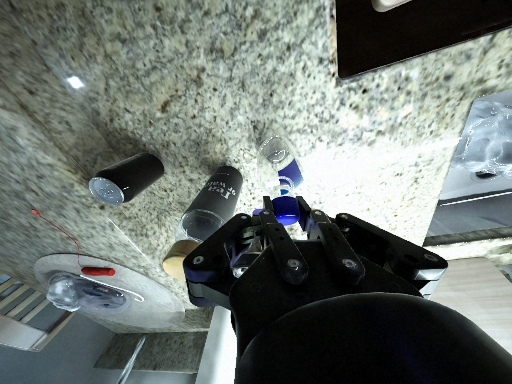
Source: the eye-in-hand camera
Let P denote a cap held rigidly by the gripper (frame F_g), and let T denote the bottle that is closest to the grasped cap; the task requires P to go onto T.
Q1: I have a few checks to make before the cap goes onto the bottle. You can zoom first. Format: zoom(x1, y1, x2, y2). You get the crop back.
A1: zoom(230, 140, 330, 240)
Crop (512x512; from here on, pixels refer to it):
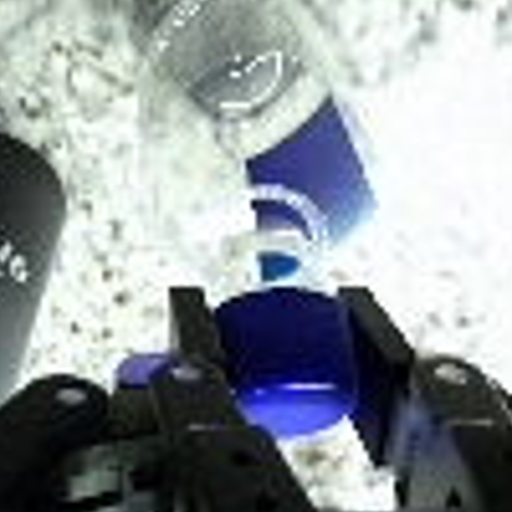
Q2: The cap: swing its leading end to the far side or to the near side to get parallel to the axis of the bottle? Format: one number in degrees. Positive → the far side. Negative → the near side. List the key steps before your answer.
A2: Leading end at (272, 325)
10 mm back along its center line: (277, 369)
If it were straight, that would be at (276, 356)
The difference has a component of 16.4 px to the far side
At about 4.02 px/mm, that's 16.4 / 4.02 = 4.1 mm
Its rear end leans asin(4.1 / 10) = 24° that way, so its leading end points to the near side
Answer: 24
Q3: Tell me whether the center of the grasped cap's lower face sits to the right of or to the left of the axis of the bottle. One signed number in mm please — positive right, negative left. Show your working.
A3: Leading end at (272, 325), bottle at (268, 293)
Gap along the axis ≈ 14.5 mm
Pushed straight on, it lands at (267, 287)
Its miss has a component of 0.4 px left
Scale that way ≈ 4.59 px/mm
Offset = 0.4 / 4.59 = 0.1 mm
Answer: -0.1
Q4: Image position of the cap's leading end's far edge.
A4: (277, 359)
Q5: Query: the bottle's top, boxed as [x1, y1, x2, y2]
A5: [211, 244, 326, 339]
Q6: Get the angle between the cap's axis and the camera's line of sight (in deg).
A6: 60°
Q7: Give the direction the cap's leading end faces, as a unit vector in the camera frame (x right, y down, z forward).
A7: [-0.01, -0.82, 0.57]
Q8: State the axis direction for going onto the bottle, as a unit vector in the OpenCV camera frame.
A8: [0.07, -0.52, 0.85]
